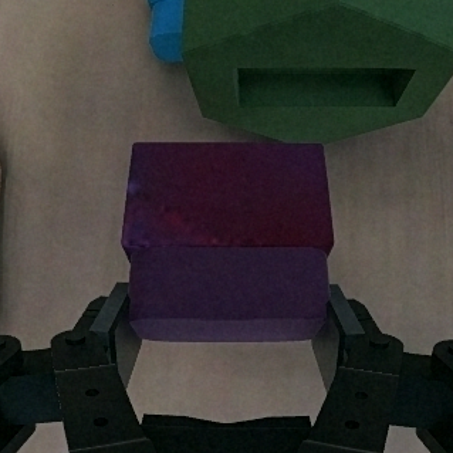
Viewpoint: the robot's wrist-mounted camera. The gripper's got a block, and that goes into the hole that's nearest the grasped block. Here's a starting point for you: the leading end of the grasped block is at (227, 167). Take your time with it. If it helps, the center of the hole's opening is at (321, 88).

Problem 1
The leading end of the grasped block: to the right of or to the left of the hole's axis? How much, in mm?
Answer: left, 34.3 mm
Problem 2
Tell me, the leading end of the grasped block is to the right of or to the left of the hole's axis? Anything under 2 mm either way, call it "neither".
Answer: left
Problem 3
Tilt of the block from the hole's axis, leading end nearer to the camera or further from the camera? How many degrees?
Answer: further, 16°
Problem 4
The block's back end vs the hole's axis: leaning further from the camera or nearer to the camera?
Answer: nearer
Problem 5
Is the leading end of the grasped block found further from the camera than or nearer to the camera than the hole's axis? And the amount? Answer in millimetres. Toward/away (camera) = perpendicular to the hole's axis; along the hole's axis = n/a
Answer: nearer, 4.9 mm
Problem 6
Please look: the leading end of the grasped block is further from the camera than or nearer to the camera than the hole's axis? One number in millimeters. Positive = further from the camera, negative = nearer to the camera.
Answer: -4.9
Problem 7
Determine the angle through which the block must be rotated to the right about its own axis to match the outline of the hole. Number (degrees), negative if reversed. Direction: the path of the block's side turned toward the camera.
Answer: -5
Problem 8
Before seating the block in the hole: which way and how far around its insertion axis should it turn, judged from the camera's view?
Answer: counterclockwise 5°
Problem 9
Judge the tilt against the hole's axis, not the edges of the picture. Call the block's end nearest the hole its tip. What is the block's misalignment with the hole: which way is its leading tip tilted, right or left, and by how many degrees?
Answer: Left, 3 degrees
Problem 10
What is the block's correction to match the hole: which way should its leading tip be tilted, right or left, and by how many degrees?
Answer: Right, 3 degrees
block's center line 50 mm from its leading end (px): (228, 307)
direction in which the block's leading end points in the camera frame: [0.00, -0.86, 0.51]
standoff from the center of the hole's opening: 31.6 mm
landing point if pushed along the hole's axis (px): (228, 84)
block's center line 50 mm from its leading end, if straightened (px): (225, 313)
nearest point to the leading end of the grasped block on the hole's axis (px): (325, 169)
